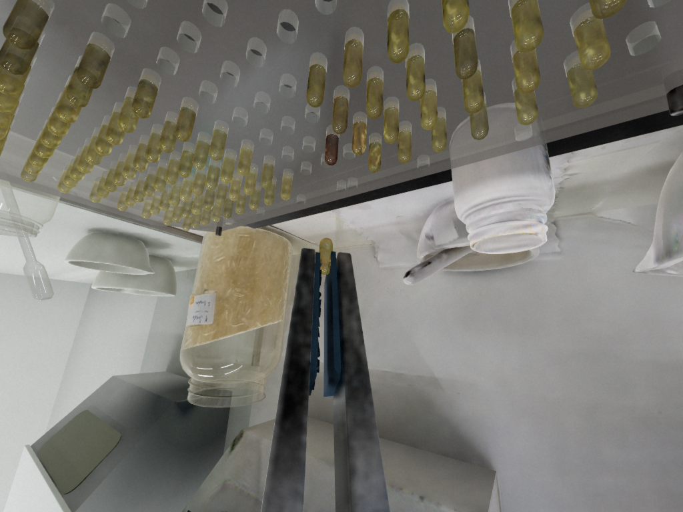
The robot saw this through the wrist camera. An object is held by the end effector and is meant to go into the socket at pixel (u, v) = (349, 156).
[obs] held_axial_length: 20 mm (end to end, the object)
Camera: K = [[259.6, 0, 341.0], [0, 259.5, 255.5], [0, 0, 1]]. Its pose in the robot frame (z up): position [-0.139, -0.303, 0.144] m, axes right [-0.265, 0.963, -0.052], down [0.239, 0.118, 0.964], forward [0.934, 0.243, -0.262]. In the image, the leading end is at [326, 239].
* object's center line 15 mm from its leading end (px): [325, 265]
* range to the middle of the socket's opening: 14.9 cm

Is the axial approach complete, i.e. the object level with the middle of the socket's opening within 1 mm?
no
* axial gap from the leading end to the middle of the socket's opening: 0.049 m
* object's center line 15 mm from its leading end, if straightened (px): [324, 270]
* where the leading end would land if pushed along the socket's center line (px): [332, 149]

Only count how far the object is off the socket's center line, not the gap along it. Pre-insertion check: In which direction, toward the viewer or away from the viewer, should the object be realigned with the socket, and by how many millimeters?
Away from the viewer, 5 mm

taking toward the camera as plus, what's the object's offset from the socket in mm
+5 mm

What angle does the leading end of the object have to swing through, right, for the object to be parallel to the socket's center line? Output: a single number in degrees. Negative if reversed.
2.2

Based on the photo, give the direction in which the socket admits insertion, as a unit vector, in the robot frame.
[0.00, 0.00, -1.00]

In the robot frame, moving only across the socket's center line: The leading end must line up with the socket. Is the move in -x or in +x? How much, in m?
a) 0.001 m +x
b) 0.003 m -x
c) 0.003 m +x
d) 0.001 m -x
c

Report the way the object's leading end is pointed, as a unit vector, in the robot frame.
[0.40, 0.05, -0.92]

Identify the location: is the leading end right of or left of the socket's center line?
left

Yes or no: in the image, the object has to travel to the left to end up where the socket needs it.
No

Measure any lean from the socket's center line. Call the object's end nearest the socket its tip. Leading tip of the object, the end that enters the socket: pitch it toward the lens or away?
Toward the lens
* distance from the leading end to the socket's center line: 0.010 m
